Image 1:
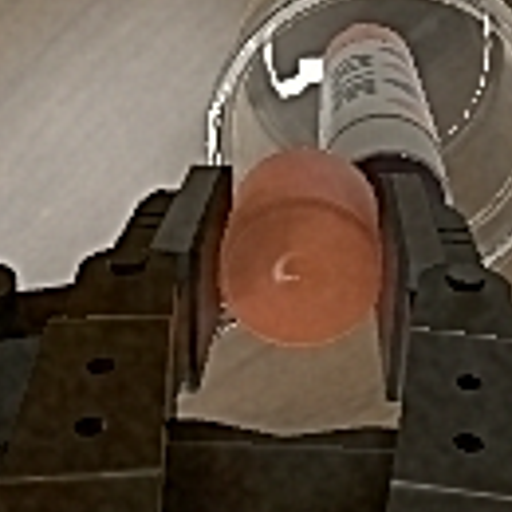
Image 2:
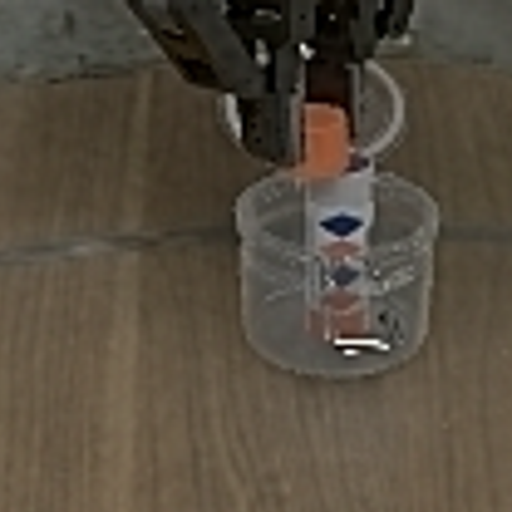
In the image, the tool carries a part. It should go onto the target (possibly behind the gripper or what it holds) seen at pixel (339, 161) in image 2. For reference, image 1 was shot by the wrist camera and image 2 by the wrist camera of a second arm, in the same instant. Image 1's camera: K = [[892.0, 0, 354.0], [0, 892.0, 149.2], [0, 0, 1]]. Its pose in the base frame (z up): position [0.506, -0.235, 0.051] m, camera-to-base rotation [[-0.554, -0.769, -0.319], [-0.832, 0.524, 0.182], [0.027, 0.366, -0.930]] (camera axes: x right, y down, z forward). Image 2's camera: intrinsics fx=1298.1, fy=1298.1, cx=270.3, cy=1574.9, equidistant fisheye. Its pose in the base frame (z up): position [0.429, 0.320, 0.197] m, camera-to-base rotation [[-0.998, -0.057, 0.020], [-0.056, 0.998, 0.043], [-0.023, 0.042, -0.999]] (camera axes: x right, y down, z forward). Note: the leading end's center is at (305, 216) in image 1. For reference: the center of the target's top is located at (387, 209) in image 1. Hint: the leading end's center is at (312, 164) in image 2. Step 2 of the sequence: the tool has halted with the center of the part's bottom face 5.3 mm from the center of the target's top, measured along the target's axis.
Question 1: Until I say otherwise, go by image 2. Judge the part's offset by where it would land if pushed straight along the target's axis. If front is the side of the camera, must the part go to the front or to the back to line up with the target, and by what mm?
To the back, 12.1 mm.
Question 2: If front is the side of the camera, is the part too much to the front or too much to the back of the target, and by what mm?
Too much to the front, 12.1 mm.
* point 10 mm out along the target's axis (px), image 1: (391, 233)
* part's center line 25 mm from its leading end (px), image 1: (300, 277)
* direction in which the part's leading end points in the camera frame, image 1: [-0.02, -0.32, 0.95]
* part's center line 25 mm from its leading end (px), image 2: (308, 114)
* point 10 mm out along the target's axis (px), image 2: (339, 142)
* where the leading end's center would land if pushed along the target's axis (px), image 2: (312, 174)
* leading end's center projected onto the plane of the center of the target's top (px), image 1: (305, 204)
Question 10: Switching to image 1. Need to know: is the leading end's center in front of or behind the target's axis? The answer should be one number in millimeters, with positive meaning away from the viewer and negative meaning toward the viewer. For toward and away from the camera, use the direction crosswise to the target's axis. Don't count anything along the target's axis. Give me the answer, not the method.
-2.0
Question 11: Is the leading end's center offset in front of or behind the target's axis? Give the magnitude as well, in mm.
in front, 2.0 mm
